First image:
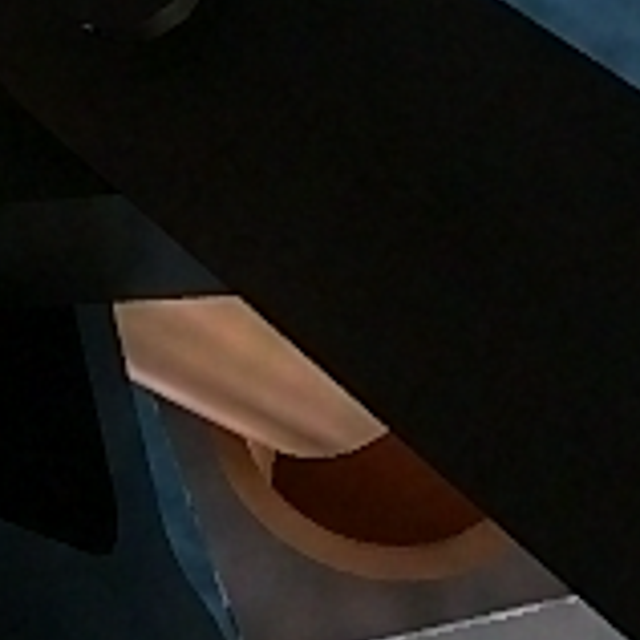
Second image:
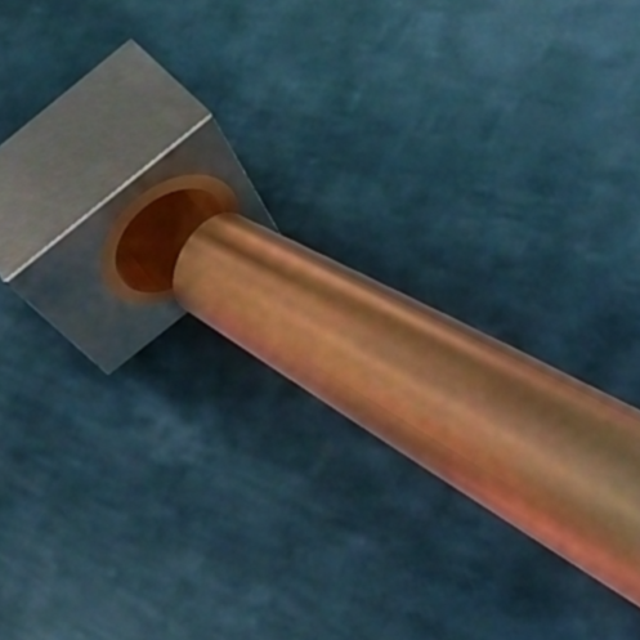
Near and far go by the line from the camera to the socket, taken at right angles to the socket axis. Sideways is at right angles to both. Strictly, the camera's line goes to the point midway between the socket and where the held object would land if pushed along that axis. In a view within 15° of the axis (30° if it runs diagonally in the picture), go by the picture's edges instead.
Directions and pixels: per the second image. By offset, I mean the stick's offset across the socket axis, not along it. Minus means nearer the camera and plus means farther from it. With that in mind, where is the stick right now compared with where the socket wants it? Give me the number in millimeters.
+7.2 mm
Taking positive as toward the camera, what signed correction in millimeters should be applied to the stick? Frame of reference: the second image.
+7.2 mm
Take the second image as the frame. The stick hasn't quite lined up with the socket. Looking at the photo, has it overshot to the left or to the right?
It has overshot to the right.
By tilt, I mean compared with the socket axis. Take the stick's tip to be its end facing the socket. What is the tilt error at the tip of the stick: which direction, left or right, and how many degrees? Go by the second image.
Left, 16°
